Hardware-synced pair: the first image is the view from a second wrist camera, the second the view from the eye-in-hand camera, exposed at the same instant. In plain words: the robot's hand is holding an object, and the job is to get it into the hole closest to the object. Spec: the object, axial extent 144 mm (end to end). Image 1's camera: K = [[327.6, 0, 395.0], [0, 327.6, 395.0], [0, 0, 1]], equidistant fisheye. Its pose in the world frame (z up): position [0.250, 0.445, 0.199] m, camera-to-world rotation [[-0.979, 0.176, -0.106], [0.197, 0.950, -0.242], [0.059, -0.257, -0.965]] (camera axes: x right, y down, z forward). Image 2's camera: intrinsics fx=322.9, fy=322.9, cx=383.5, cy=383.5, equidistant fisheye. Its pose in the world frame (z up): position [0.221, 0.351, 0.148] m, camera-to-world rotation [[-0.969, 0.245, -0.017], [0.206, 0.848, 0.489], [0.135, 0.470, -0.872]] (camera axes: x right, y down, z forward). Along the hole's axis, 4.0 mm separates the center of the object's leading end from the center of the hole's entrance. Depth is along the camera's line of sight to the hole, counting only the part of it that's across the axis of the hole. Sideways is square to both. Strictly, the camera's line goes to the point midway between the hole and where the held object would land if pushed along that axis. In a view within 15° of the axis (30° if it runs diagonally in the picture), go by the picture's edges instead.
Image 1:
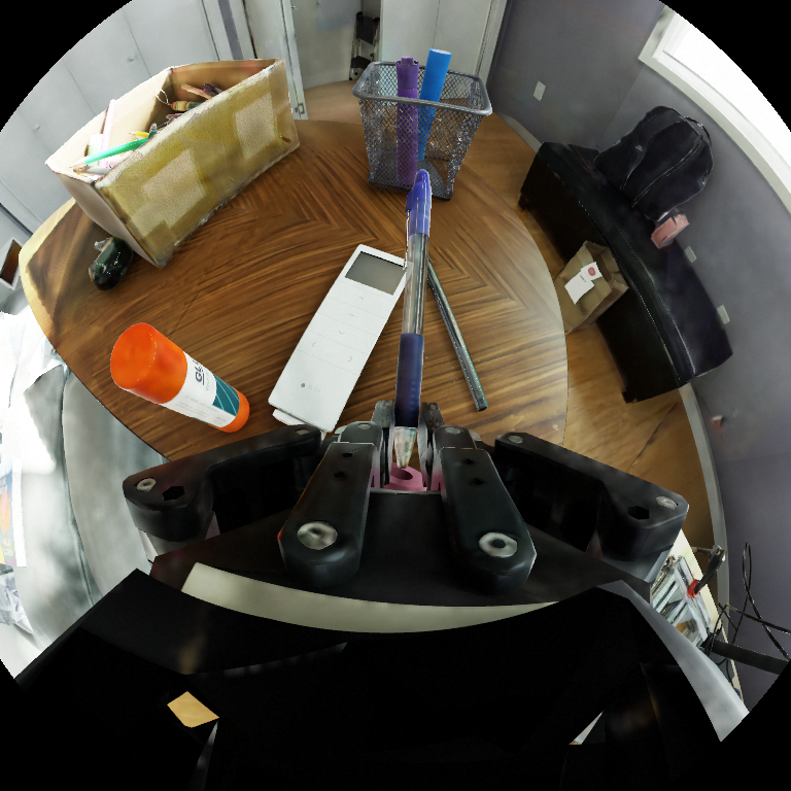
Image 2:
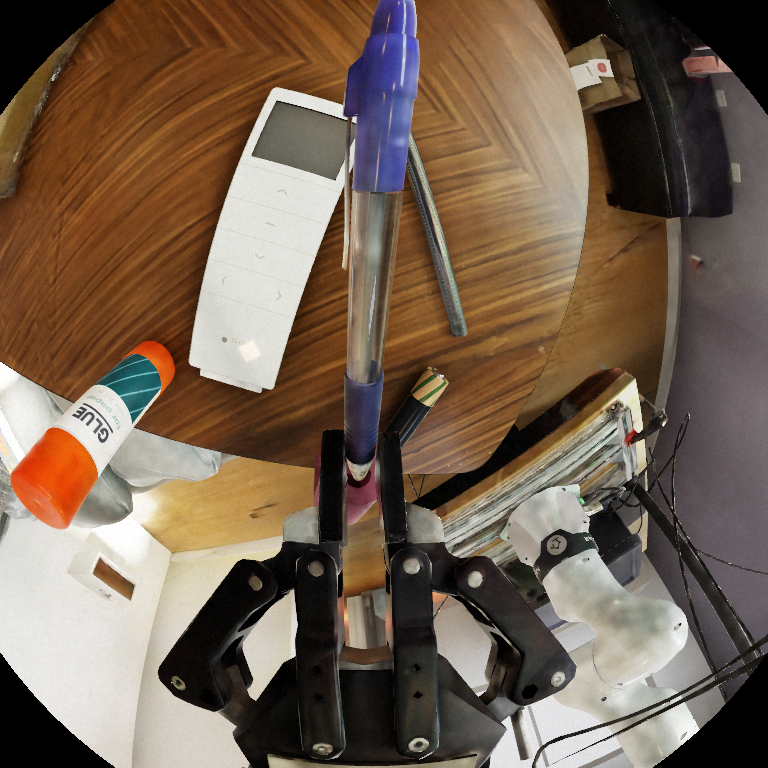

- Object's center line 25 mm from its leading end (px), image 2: (360, 441)
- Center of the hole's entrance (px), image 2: (356, 473)
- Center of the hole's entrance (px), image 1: (399, 473)
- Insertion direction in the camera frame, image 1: [-0.28, 0.95, 0.13]
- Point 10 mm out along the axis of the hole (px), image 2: (362, 463)
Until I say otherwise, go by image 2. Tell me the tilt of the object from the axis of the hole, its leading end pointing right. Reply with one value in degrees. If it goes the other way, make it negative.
+14
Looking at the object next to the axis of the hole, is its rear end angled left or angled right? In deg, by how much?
14 degrees left
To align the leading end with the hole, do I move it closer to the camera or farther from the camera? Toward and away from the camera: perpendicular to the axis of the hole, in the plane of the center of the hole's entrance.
Farther
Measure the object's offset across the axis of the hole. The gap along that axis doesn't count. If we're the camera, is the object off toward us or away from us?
toward us
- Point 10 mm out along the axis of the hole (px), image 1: (406, 453)
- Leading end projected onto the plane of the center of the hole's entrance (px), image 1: (399, 476)
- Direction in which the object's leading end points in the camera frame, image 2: [-0.08, 0.71, 0.70]
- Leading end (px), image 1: (402, 468)
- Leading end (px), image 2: (359, 477)
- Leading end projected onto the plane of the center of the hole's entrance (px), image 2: (356, 480)
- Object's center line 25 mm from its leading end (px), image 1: (406, 411)
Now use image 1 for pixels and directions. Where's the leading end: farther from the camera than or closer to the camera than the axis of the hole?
Closer
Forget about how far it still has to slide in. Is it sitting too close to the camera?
Yes
